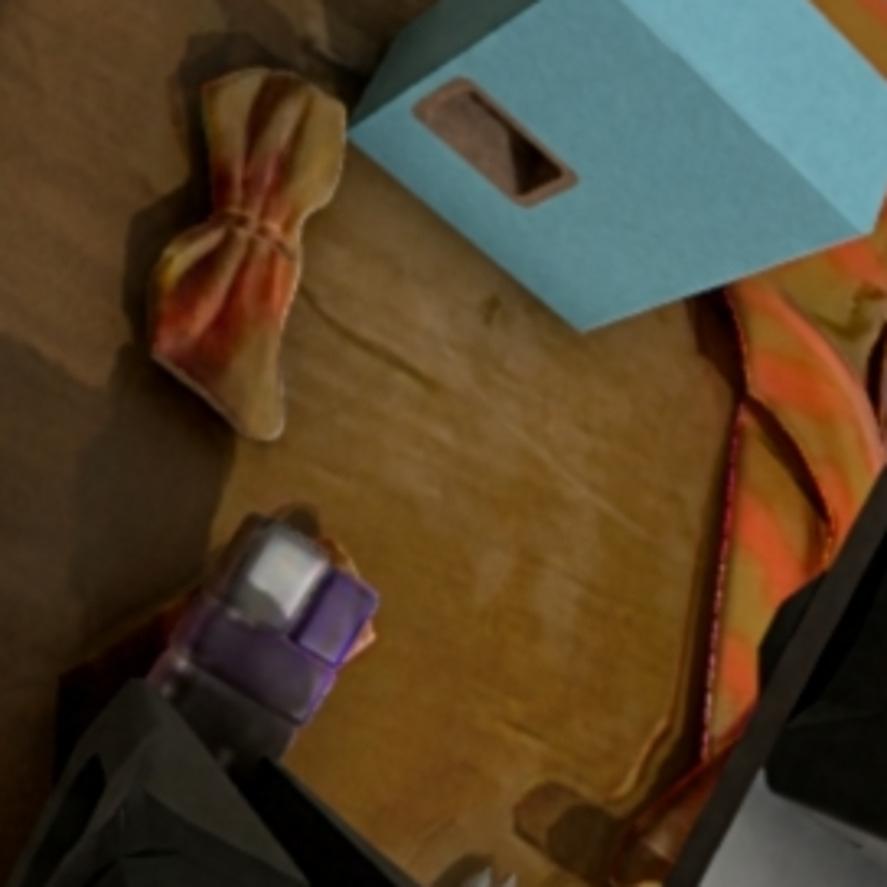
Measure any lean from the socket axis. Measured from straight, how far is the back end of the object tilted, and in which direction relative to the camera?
16°, away from the camera
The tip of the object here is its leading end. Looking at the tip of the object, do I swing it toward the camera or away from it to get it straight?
Away
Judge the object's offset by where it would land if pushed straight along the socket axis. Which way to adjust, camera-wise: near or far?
Far.
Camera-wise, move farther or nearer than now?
Farther
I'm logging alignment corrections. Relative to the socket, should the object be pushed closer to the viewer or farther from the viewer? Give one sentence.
It should be pushed farther from the viewer.
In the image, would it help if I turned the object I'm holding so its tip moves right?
No
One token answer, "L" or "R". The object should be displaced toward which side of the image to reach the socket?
L
